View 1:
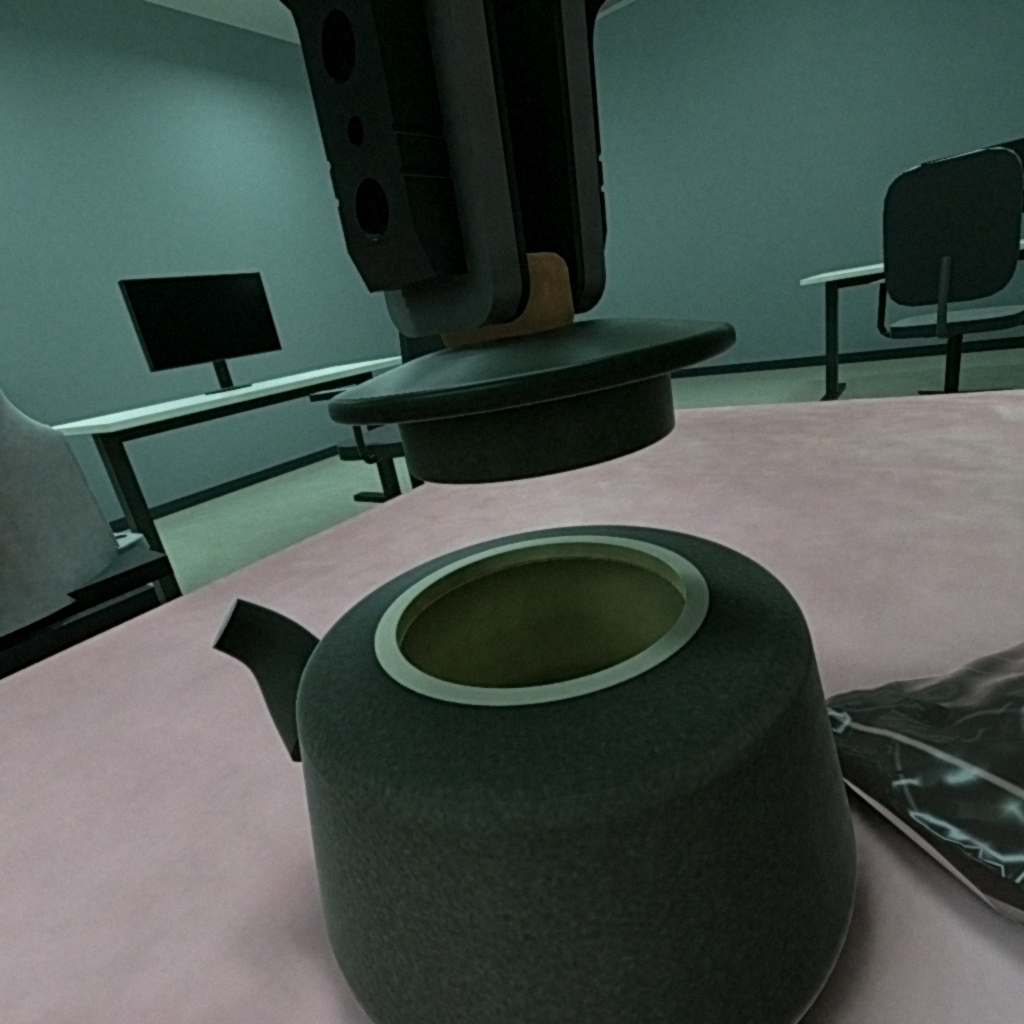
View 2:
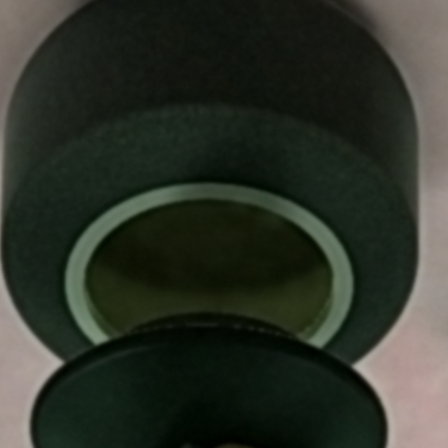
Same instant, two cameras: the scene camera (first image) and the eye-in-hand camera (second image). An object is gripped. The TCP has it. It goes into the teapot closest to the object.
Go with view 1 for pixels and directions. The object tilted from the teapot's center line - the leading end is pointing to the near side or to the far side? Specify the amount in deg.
1° to the near side
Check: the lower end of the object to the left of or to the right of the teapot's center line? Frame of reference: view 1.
Right
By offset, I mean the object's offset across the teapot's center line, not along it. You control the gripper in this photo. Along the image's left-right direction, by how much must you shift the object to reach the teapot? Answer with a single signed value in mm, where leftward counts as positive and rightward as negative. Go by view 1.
+4.8 mm
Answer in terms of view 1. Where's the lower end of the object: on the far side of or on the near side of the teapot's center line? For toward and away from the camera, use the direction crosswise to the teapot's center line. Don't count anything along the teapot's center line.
Near side
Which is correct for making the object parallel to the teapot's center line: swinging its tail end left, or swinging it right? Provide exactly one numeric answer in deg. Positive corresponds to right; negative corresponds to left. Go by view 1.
1
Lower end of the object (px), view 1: [539, 443]
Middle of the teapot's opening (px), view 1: [537, 598]
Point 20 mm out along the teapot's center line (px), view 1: [517, 492]
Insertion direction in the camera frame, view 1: [0.17, 0.93, 0.31]
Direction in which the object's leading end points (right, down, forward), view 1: [0.18, 0.94, 0.30]
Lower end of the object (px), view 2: [209, 389]
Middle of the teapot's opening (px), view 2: [209, 295]
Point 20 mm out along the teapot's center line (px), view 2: [208, 373]
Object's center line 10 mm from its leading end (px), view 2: [208, 436]
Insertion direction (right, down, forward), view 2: [-0.06, -0.64, 0.76]
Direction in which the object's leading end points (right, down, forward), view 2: [-0.05, -0.65, 0.76]
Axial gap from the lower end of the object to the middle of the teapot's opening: 27.8 mm
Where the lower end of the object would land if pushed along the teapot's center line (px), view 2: [210, 277]
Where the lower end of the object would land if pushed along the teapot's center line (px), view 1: [564, 598]
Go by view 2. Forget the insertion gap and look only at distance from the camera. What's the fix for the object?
Move it away from the camera.
